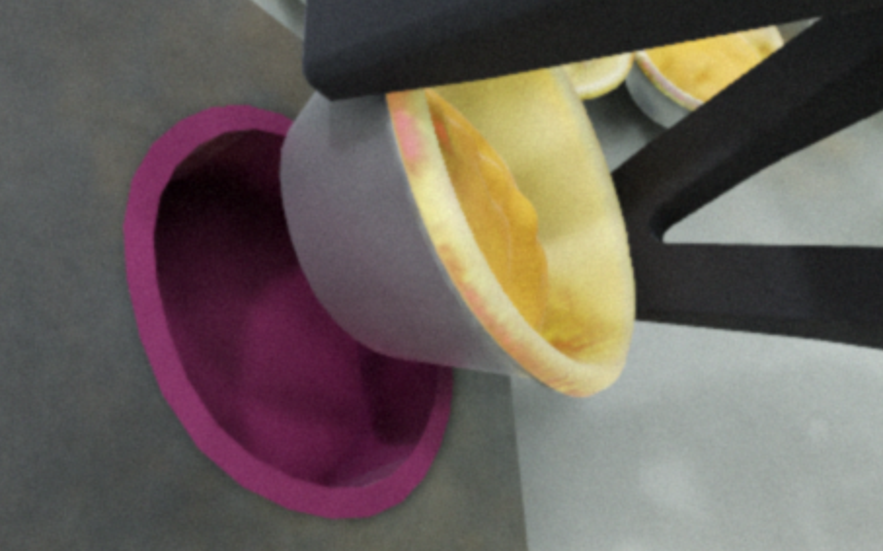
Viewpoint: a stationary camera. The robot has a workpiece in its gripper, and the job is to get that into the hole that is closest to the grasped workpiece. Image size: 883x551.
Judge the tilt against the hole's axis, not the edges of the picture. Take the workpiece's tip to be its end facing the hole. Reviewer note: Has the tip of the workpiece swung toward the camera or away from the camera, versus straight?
The tip has swung 4° toward the camera.

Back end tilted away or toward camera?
away

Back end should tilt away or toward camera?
toward

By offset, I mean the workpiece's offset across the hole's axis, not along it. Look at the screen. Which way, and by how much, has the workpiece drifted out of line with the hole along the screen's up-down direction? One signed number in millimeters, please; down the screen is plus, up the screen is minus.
-4.6 mm

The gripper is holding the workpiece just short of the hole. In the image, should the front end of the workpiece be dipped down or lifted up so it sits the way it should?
down

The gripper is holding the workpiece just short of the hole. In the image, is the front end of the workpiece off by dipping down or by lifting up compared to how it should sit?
up

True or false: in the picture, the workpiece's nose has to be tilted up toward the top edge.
False

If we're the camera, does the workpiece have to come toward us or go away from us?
toward us

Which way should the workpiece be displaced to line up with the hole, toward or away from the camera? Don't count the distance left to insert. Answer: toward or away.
toward

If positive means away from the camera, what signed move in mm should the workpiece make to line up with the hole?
-4.7 mm
